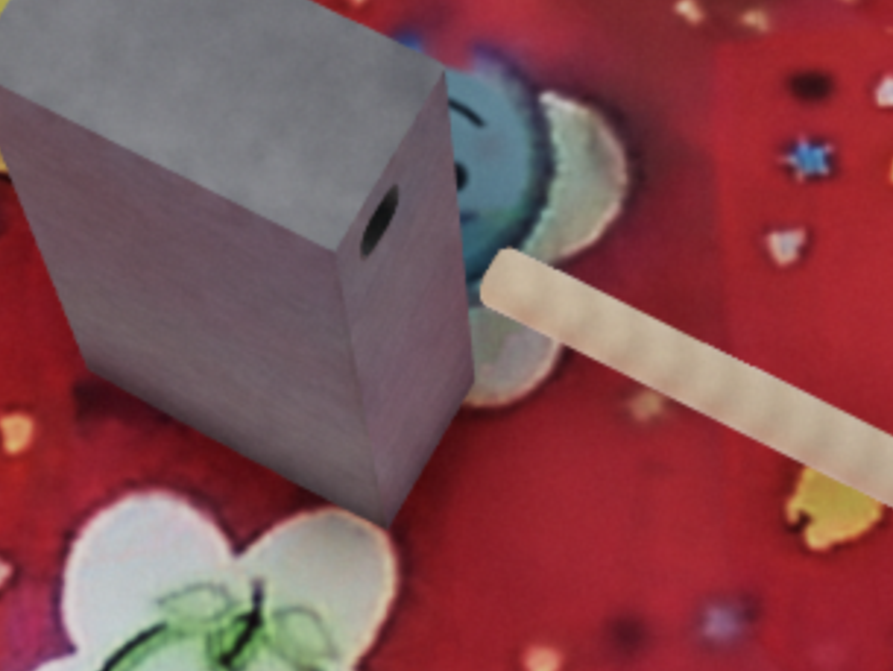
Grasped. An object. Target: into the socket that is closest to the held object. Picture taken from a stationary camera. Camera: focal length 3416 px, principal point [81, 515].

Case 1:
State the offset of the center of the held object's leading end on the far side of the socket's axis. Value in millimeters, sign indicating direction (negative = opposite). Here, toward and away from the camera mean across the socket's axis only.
2.5

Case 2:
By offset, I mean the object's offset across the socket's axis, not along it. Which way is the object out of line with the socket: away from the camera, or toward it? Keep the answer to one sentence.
It is out of line away from the camera.

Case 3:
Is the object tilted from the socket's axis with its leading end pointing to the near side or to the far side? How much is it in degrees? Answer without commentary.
near side, 1 deg
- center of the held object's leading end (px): [491, 273]
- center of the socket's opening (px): [379, 221]
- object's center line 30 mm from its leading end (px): [833, 442]
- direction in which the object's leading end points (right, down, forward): [-0.85, -0.46, 0.26]
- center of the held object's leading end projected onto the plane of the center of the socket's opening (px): [387, 222]
